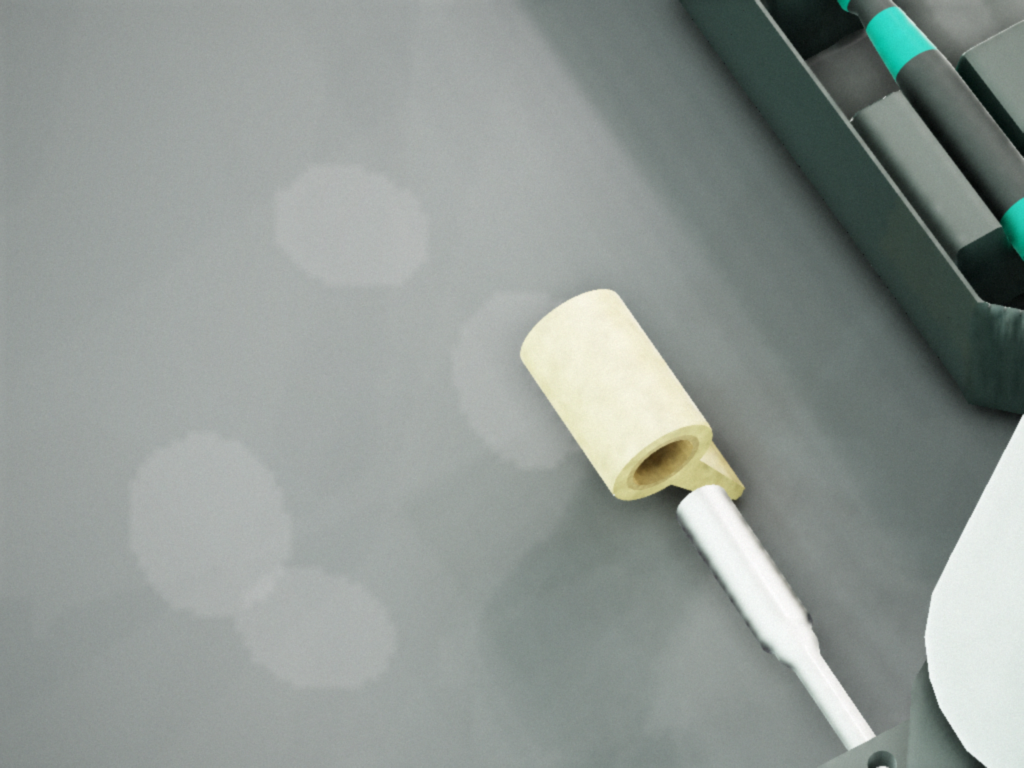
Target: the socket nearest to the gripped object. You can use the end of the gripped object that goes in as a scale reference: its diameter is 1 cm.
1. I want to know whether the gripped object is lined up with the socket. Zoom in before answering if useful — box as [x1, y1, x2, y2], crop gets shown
[590, 410, 920, 740]
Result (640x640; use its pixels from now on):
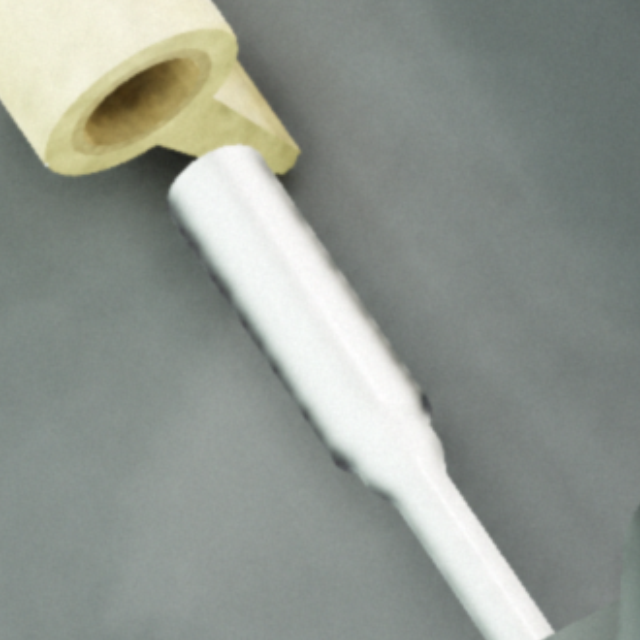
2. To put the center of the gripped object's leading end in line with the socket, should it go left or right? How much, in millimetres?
1.2 mm left
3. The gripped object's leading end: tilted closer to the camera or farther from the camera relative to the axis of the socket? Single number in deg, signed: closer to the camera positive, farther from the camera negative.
-13
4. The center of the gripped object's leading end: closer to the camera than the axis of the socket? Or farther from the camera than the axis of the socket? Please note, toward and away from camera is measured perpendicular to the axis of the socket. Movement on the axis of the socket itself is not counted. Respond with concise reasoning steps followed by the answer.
Leading end at x=214, y=185, socket at x=141, y=102
Gap along the axis ≈ 9.8 mm
Pushed straight in, it lands at x=158, y=103
Its miss has a component of 10.3 px farther from the camera
Scale that way ≈ 4.27 px/mm
Offset = 10.3 / 4.27 = 2.4 mm
Final answer: Farther
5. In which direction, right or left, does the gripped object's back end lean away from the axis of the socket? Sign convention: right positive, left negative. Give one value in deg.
-1
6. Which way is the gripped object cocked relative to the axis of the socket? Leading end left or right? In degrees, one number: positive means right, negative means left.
1
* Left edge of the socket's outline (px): x=84, y=141
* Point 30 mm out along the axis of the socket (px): x=317, y=357
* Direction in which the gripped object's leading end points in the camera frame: [-0.43, -0.66, 0.62]
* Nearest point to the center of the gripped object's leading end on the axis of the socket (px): x=198, y=184
